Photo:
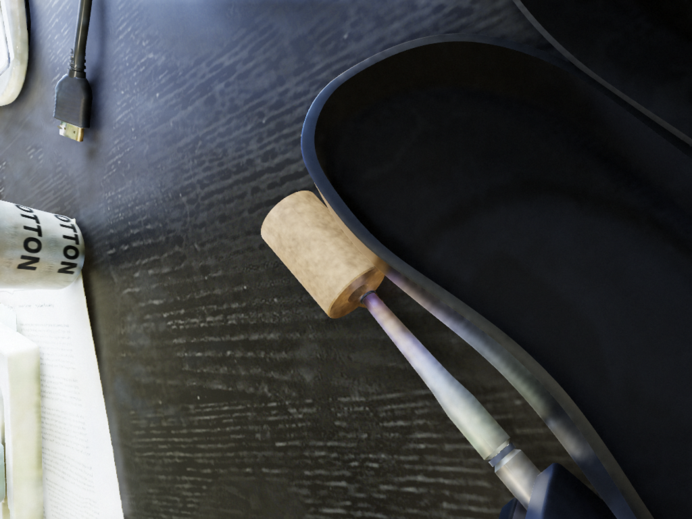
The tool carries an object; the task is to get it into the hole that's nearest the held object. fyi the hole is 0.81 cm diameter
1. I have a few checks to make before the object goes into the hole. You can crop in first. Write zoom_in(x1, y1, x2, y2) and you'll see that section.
zoom_in(310, 260, 430, 380)
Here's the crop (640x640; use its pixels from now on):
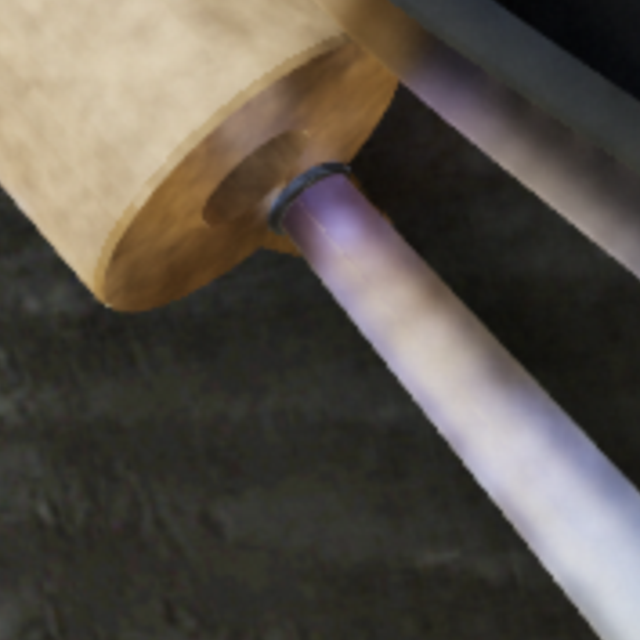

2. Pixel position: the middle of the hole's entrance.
[255, 178]

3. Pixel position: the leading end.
[304, 193]

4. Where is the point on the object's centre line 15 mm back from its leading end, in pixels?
[459, 375]

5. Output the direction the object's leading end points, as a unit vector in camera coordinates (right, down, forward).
[-0.58, -0.68, 0.45]

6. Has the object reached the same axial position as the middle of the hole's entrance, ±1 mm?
Yes

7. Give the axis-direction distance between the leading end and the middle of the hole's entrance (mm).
0.4

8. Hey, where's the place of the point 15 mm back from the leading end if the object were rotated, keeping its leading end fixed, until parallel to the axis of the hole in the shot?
[468, 375]

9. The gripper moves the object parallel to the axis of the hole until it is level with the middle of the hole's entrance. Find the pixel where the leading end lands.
[300, 189]

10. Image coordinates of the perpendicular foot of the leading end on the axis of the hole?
[259, 182]

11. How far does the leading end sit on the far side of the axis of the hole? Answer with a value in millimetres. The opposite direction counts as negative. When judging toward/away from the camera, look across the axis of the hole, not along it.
7.7

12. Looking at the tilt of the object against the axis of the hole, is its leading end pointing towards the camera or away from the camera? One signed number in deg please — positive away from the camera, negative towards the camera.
5

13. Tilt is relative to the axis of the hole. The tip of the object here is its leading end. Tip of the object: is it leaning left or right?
Right.

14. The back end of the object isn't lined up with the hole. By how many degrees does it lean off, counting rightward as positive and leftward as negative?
-2°
